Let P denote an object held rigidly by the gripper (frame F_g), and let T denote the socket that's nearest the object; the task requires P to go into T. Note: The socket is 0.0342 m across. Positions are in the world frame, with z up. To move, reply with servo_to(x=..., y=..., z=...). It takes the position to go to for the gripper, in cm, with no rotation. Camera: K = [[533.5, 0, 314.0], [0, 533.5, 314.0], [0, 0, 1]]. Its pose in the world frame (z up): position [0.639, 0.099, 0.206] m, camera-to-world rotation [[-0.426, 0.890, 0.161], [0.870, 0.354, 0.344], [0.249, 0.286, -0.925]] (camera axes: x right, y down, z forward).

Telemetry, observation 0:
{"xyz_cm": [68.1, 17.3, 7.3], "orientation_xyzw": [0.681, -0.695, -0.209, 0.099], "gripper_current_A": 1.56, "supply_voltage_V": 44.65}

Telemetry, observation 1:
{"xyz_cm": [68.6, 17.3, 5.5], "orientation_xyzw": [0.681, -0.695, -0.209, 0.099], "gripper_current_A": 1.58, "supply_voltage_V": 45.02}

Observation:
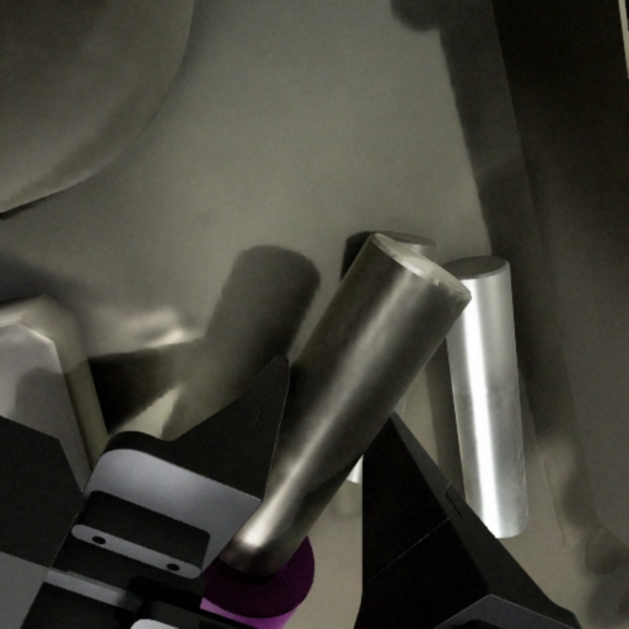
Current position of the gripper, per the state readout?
[68.6, 17.3, 5.5]
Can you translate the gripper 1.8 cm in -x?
servo_to(x=66.8, y=17.3, z=5.5)
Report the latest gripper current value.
1.58 A
